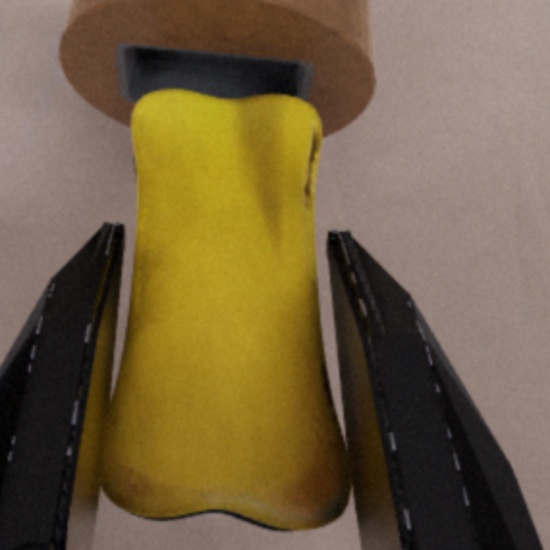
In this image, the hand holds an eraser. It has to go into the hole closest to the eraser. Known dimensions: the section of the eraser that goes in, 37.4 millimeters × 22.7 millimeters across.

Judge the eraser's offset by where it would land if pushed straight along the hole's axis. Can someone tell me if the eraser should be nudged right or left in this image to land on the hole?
It should be nudged left.
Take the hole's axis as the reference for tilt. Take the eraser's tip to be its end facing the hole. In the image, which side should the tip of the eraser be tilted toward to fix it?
Right
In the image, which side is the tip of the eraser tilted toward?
Left
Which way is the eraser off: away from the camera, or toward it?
toward
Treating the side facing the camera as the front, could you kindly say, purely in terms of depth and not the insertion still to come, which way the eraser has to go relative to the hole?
Toward the back
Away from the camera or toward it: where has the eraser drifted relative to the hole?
Toward it
